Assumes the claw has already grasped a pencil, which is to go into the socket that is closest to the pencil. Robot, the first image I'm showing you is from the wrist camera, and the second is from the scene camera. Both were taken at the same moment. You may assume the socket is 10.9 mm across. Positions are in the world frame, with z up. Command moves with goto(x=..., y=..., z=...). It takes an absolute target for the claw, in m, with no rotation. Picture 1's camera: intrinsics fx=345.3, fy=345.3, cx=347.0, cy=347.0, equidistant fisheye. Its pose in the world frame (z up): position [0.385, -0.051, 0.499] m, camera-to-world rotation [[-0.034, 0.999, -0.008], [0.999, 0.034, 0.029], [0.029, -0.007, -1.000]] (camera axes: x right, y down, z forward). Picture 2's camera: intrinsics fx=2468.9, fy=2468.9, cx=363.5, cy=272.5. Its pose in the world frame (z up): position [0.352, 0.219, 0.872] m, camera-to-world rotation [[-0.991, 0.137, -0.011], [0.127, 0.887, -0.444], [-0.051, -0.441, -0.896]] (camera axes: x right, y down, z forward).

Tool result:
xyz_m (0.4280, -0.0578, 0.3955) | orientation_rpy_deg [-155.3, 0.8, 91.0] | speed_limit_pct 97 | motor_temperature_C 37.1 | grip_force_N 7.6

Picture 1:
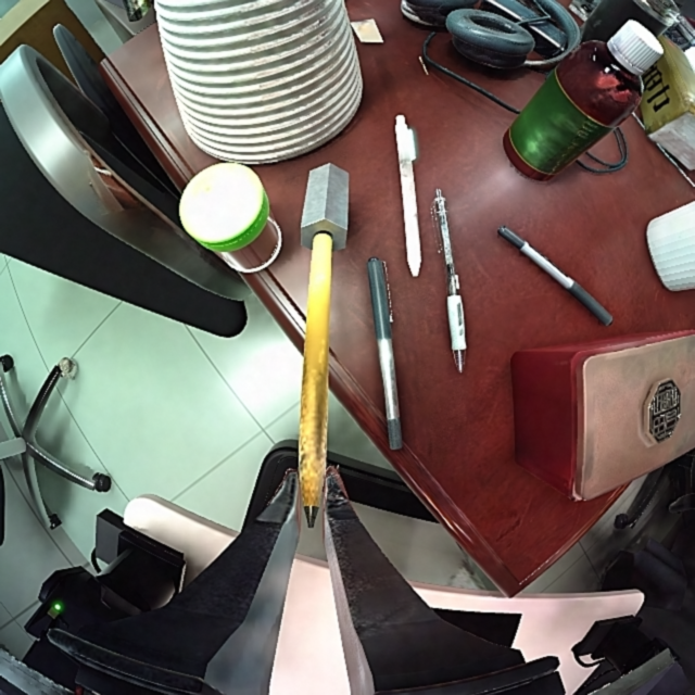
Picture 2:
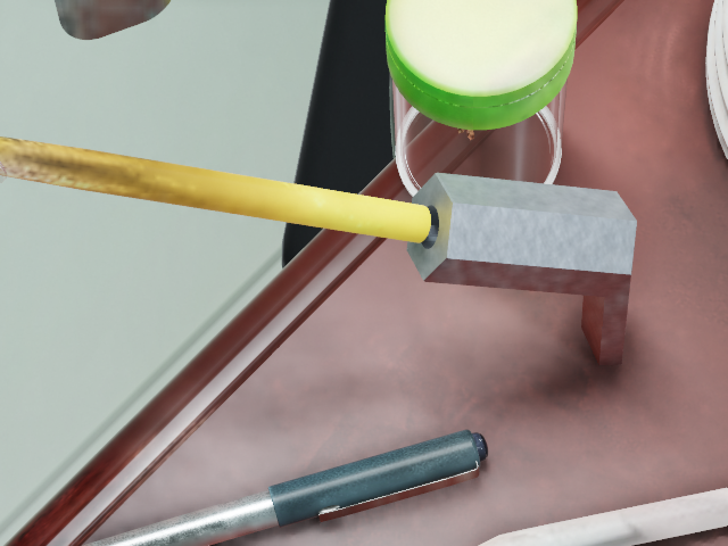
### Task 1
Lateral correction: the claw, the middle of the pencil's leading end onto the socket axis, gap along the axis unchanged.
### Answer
goto(x=0.4282, y=-0.0575, z=0.3951)
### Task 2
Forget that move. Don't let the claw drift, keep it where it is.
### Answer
goto(x=0.4280, y=-0.0578, z=0.3955)
